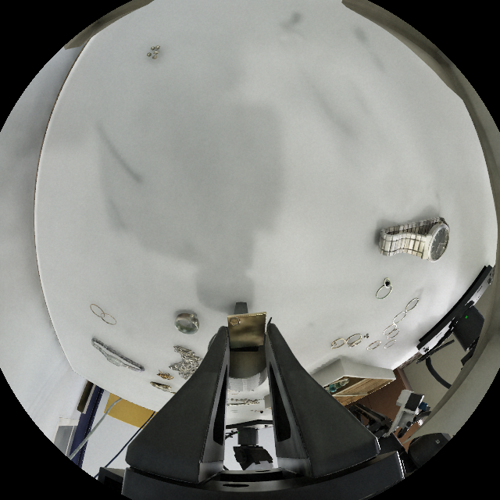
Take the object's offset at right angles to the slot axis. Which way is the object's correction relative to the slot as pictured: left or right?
Left

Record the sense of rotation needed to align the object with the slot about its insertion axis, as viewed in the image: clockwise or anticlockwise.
clockwise

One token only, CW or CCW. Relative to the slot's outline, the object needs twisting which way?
CW

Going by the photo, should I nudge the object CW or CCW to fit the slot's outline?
Nudge it 6° CW.

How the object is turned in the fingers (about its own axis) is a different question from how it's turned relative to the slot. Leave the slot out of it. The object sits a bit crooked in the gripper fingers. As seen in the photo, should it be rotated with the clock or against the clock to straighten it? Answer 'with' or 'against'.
with

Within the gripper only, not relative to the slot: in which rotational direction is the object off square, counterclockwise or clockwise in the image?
Counterclockwise

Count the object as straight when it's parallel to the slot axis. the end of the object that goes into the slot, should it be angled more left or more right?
left

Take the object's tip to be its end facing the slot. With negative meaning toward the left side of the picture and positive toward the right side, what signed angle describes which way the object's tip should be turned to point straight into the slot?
-3°
